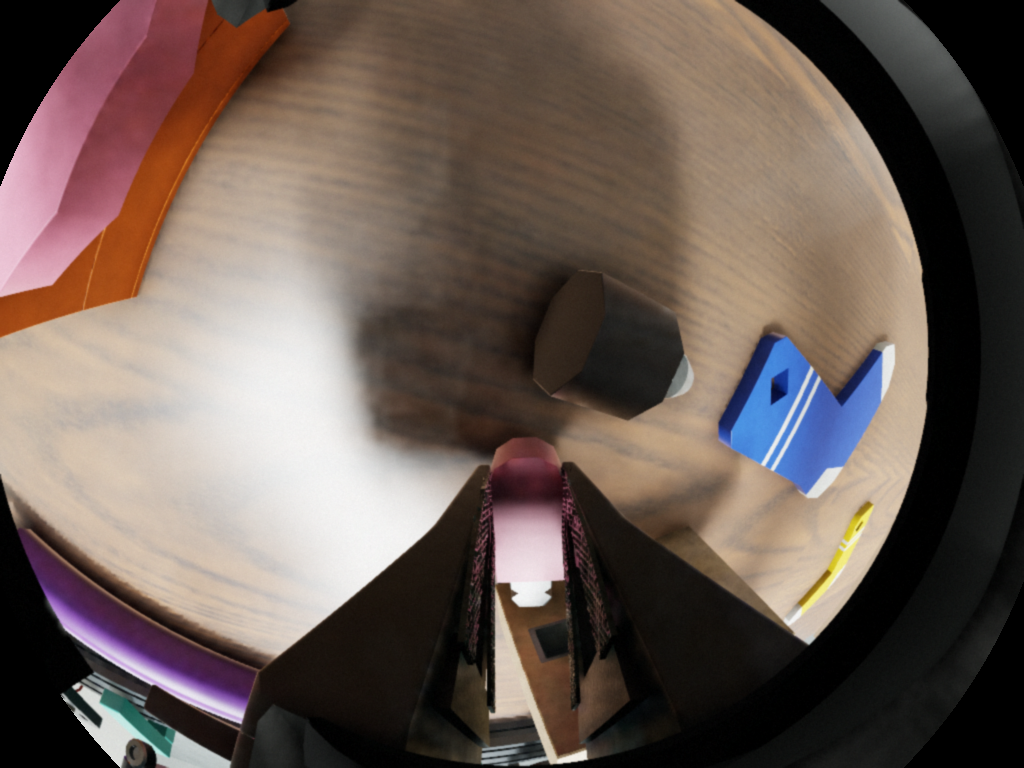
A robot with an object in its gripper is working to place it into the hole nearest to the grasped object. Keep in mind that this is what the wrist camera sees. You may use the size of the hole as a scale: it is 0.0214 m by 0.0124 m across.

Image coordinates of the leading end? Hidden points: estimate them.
[531, 601]
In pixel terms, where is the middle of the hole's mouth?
[570, 635]
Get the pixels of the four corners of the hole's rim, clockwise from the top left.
[534, 630], [592, 612], [607, 638], [546, 658]
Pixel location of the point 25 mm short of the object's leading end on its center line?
[529, 548]
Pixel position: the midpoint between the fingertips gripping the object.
[526, 481]
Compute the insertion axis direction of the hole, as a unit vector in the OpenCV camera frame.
[0.05, 0.94, 0.34]
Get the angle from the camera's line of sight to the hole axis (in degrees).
32
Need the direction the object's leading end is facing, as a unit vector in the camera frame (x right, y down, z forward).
[0.06, 0.95, 0.30]
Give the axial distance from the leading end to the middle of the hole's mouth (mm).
10.1
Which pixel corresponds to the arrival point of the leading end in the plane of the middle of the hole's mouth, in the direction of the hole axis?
[532, 617]
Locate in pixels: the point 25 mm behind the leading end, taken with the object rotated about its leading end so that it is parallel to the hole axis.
[529, 550]
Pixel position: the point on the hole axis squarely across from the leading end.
[572, 619]
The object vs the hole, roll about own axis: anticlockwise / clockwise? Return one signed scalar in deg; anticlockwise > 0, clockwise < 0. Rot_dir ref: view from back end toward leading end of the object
-16
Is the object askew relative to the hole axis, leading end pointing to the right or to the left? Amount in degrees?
0 degrees
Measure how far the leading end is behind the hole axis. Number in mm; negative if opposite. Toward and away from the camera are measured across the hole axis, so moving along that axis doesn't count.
7.4
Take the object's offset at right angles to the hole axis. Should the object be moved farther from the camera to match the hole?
No
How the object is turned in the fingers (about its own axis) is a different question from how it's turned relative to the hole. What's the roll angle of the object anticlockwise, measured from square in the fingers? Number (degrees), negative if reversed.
-1
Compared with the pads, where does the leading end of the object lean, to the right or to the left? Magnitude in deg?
1 degree right
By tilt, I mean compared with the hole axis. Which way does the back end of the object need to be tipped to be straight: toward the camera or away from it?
The back end needs to be tipped toward the camera.
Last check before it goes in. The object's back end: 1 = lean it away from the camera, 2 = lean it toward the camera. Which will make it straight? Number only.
2
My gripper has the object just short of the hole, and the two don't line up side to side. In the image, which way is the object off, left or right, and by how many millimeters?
Left, 13.2 mm
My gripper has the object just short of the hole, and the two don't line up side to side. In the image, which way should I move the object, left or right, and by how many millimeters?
Right, 13.2 mm
